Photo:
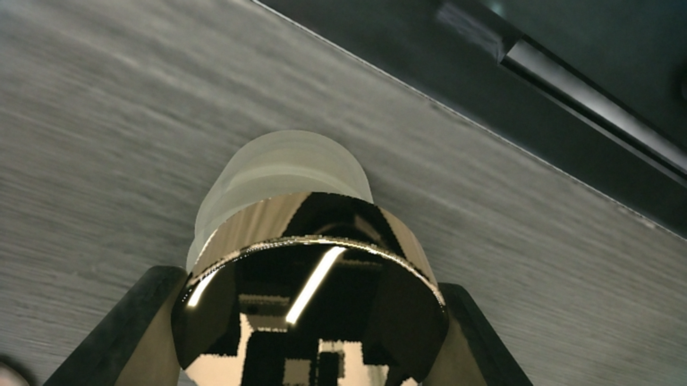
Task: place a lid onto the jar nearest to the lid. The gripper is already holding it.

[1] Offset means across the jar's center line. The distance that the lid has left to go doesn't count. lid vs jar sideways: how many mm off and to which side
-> 7.9 mm, right
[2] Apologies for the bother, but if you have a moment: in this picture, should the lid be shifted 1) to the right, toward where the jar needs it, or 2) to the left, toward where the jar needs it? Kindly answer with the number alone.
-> 2
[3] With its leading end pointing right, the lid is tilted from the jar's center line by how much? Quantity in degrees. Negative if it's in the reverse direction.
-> 0
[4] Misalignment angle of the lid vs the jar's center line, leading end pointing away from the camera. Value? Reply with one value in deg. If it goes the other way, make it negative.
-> 0
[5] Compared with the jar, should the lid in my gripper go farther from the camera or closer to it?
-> It should go farther from the camera.
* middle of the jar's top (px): [284, 281]
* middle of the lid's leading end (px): [315, 290]
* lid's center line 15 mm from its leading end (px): [313, 347]
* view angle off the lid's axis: 46°
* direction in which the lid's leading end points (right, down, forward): [-0.05, -0.49, 0.87]
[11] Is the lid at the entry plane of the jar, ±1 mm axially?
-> no
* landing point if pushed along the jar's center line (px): [315, 277]
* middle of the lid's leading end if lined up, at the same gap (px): [282, 294]
